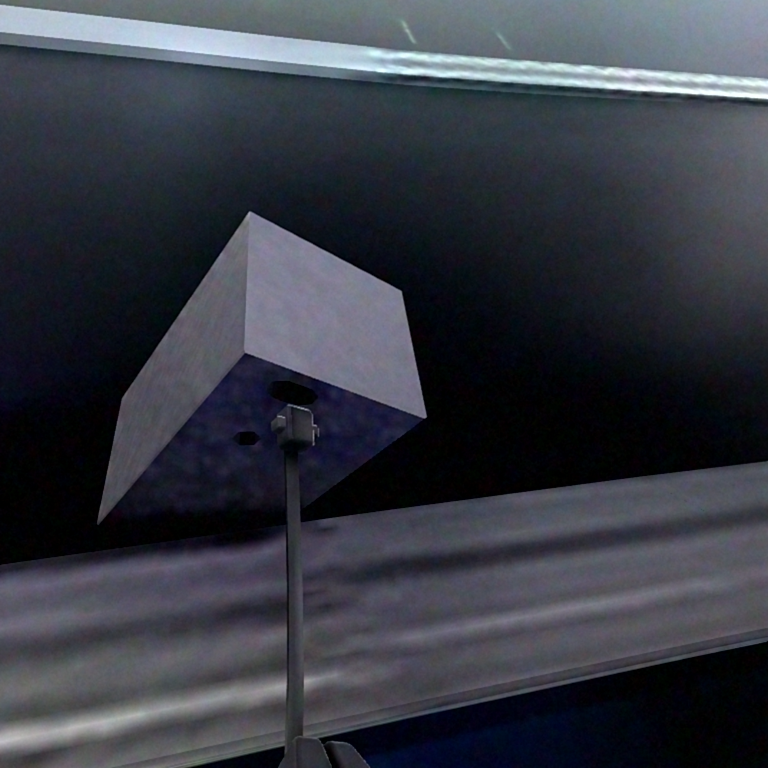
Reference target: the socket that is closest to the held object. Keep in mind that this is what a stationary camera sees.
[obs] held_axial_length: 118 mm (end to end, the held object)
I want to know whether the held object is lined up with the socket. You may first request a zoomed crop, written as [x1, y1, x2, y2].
[180, 360, 460, 640]
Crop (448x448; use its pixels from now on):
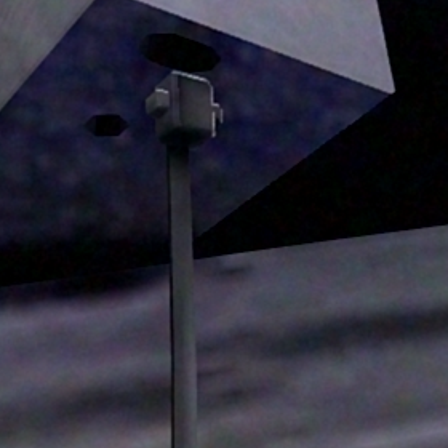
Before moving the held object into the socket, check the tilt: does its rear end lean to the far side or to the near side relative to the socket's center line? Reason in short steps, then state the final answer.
Leading end at (183, 80)
30 mm back along its center line: (181, 285)
If it were straight, that would be at (189, 281)
The difference has a component of 3.8 px to the far side
At about 3.21 px/mm, that's 3.8 / 3.21 = 1.2 mm
Its rear end leans asin(1.2 / 30) = 2° that way, so its leading end points to the near side
Answer: far side
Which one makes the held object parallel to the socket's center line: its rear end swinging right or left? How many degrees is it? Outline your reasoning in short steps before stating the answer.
Leading end at (183, 80)
30 mm back along its center line: (181, 285)
If it were straight, that would be at (189, 281)
The difference has a component of 8.1 px left
At about 8.26 px/mm, that's 8.1 / 8.26 = 1.0 mm
Its rear end leans asin(1.0 / 30) = 2° that way, so its leading end points right
Answer: right, 2°
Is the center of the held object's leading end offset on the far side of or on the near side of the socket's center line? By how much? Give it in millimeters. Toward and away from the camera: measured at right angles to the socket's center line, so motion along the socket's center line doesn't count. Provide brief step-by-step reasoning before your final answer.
Leading end at (183, 80), socket at (179, 53)
Gap along the axis ≈ 5.9 mm
Pushed straight in, it lands at (182, 48)
Its miss has a component of 5.7 px to the near side
Scale that way ≈ 4.08 px/mm
Offset = 5.7 / 4.08 = 1.4 mm
Answer: near side, 1.4 mm
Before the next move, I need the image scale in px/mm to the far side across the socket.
4.0
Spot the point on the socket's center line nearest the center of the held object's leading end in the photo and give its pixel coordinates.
(180, 86)
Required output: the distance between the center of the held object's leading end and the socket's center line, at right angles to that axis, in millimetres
1.5 mm
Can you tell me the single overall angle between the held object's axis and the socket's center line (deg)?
3°
